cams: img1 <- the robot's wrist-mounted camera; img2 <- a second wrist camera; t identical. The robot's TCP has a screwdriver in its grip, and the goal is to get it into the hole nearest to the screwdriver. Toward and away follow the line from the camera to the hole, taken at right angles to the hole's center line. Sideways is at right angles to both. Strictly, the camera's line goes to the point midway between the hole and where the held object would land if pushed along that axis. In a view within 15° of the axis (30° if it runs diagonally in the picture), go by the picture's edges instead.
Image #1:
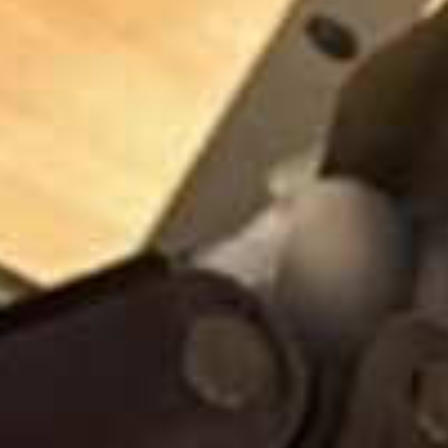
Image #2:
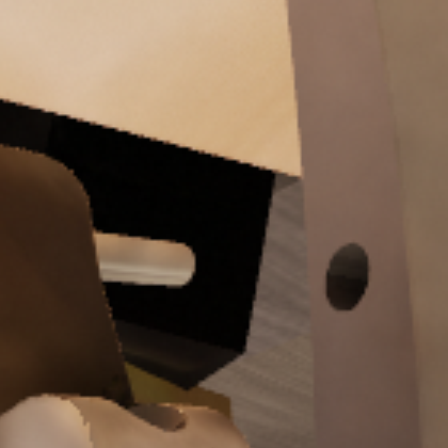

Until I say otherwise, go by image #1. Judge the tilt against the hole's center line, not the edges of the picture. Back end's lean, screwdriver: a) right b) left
a

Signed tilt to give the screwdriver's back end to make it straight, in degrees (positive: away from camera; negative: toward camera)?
+10°

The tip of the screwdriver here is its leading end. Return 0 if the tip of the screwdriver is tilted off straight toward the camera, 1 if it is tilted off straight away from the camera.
1

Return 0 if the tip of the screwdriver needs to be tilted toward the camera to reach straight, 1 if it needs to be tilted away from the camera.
0

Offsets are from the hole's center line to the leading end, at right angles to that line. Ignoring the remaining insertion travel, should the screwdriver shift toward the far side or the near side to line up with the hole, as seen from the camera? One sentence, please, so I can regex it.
It should shift toward the far side.
